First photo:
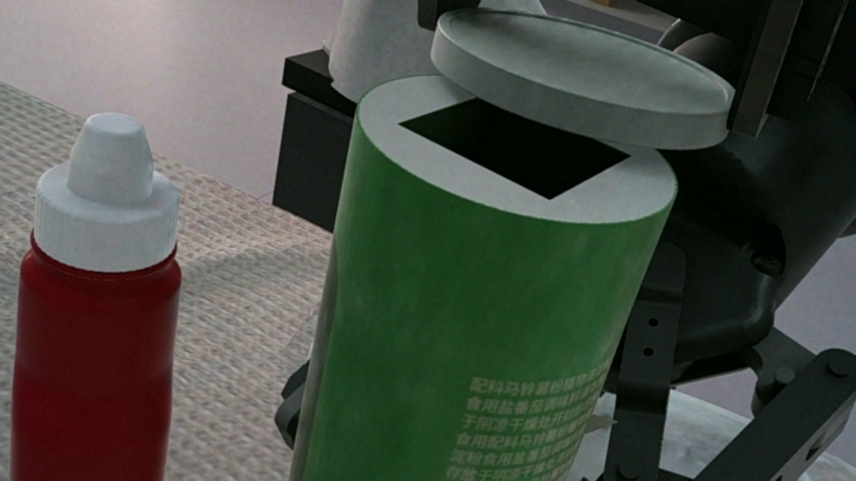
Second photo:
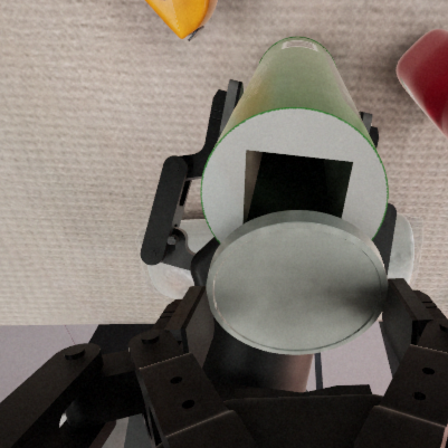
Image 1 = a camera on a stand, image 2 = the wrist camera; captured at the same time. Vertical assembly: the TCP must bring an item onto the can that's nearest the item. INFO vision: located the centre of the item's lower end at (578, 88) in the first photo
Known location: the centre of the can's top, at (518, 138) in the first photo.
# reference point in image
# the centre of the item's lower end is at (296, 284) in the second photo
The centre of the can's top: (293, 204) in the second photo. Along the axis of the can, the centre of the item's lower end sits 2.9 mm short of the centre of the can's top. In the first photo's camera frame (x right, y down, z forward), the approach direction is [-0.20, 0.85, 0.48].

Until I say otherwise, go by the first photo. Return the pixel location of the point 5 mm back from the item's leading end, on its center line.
(584, 67)
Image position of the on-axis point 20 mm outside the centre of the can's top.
(544, 43)
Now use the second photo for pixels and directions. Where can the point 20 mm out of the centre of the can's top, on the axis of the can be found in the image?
(293, 234)
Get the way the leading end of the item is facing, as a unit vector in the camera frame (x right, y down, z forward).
[0.00, -0.63, 0.78]
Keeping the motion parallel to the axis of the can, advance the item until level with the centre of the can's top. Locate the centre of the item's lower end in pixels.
(296, 279)
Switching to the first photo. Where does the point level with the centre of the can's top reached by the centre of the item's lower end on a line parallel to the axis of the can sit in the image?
(574, 99)
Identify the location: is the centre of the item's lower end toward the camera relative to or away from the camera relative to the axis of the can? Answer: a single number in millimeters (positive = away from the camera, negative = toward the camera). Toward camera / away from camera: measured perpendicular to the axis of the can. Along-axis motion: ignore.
+32.6
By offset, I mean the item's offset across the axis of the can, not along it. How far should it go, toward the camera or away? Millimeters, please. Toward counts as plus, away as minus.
+32.6 mm
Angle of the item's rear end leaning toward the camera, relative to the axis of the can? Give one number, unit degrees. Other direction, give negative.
-3
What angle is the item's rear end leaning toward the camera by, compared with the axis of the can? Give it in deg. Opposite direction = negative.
-3
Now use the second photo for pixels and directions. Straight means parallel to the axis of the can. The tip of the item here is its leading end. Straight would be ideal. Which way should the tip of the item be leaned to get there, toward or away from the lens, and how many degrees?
Away from the lens, 3°
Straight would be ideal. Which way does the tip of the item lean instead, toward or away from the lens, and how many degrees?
Toward the lens, 3°
